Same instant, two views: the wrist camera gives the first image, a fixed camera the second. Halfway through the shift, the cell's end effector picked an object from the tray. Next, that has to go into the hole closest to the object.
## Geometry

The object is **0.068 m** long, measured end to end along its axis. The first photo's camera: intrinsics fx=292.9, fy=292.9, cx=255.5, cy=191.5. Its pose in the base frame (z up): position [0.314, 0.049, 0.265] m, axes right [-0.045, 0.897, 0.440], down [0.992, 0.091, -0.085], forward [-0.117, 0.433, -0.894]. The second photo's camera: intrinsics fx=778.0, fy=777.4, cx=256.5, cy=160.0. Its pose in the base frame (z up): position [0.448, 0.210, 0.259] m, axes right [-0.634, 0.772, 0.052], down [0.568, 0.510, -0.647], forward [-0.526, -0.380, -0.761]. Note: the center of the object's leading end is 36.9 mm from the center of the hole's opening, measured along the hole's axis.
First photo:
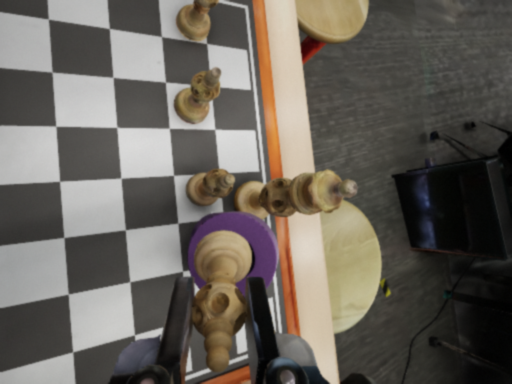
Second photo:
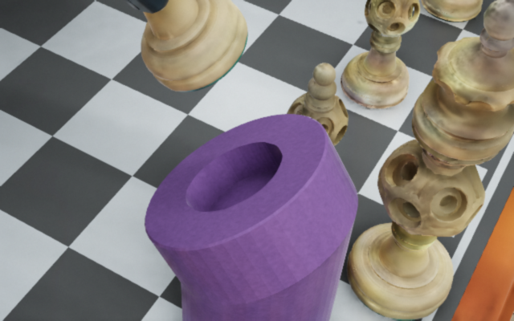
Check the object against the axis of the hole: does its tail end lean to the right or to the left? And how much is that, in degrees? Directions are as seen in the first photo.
Right, 11°

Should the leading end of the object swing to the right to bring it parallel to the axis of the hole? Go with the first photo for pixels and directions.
Yes

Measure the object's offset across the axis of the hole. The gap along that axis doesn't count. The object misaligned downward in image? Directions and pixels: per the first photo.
No

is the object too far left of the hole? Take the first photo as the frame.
no

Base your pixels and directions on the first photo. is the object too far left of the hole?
no

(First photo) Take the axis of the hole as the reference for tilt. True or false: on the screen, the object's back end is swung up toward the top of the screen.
False

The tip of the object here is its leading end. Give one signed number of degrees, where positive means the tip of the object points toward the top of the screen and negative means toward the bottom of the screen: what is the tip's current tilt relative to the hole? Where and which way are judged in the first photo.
20

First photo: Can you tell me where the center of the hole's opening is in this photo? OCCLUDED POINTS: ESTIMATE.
(230, 258)

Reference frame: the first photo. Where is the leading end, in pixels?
(223, 253)

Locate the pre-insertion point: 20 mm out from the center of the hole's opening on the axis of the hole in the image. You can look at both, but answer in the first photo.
(223, 265)

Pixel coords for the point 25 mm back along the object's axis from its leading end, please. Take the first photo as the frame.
(221, 282)

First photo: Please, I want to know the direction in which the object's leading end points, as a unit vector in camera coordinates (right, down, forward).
[-0.07, -0.31, 0.95]

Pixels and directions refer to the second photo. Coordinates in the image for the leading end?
(202, 49)

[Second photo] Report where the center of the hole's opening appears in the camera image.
(232, 175)

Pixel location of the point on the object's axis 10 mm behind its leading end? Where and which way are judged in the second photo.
(182, 27)

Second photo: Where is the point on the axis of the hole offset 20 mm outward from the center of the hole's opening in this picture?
(199, 121)

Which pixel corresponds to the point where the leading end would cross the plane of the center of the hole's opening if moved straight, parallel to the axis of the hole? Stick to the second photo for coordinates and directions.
(263, 154)

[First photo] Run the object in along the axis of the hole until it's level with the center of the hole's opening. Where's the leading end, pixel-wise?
(237, 243)

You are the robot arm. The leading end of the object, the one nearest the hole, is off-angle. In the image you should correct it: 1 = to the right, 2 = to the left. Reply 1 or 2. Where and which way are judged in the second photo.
2

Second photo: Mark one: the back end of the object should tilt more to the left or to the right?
right
